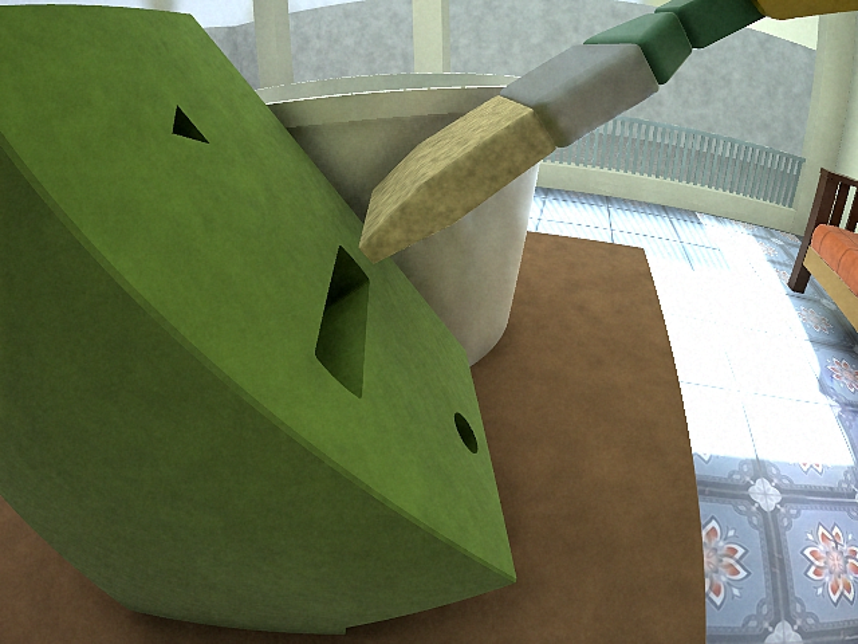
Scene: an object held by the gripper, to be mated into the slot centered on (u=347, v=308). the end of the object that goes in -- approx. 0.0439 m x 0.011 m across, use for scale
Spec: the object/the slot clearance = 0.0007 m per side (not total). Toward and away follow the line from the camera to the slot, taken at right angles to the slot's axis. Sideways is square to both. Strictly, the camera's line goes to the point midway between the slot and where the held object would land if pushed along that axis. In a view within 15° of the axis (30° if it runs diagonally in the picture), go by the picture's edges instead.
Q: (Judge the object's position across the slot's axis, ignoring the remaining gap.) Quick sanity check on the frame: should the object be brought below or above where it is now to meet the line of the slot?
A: Below

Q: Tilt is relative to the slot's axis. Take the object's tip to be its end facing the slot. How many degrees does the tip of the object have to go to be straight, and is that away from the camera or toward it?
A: 2°, toward the camera

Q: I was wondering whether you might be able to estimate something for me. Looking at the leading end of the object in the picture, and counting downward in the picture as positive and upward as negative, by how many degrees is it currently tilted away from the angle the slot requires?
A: +2°

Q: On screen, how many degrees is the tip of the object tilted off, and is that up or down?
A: 2°, down

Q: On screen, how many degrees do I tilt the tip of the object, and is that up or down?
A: 2°, up

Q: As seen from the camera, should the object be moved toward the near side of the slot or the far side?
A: near

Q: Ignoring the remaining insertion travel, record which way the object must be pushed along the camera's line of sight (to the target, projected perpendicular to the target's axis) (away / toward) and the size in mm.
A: Toward, 24 mm

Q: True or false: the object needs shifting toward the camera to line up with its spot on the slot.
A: True
